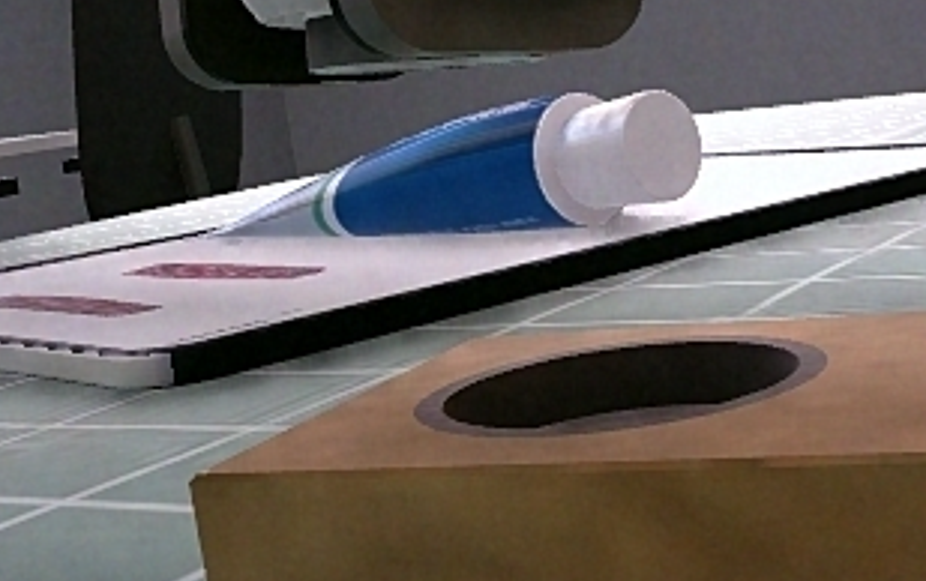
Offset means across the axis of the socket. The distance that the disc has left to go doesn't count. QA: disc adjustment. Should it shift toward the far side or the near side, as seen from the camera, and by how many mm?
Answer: Far side, 7.8 mm
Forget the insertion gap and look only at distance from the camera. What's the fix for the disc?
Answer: Move it away from the camera.
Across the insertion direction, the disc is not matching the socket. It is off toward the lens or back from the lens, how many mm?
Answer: Toward the lens, 7.8 mm.
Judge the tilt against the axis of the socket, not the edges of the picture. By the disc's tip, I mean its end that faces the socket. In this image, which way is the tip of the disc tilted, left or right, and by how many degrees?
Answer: Left, 3.8 degrees
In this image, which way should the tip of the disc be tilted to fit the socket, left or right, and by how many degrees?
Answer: Right, 3.8 degrees
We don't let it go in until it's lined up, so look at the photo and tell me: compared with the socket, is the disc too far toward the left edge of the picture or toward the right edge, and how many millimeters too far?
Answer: Toward the left edge, 12.5 mm
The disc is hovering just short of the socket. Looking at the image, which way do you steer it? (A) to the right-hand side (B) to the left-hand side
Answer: A
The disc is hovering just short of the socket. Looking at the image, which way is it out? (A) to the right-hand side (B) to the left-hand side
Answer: B
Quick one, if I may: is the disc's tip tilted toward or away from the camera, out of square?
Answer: Toward
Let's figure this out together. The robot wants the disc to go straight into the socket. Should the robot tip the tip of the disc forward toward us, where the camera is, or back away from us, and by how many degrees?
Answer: Back away from us, 2.8 degrees.
